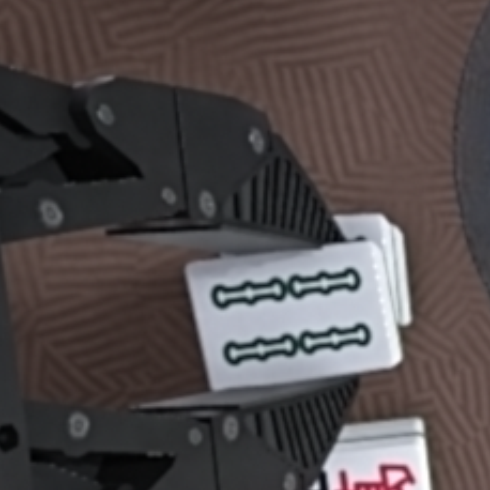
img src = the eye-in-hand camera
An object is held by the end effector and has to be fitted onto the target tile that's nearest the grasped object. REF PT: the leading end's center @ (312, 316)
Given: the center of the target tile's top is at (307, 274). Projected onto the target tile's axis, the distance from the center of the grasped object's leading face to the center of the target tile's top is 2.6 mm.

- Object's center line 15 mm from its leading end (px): (301, 316)
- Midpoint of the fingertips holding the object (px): (311, 317)
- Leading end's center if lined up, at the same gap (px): (305, 274)
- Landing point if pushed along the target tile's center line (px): (314, 316)
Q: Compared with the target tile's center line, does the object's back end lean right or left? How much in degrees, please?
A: 0°
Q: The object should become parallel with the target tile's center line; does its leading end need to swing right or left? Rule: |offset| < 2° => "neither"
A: neither
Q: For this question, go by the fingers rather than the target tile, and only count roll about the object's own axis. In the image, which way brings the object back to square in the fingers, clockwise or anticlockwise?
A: clockwise
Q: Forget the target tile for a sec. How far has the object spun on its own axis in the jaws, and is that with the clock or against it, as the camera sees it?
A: 6 degrees against the clock
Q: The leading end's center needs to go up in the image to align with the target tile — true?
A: Yes
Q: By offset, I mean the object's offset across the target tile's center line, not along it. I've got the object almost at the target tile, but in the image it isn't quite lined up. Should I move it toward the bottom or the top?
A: top
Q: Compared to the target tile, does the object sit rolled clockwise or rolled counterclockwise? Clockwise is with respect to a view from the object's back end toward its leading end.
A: Counterclockwise
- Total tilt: 0°
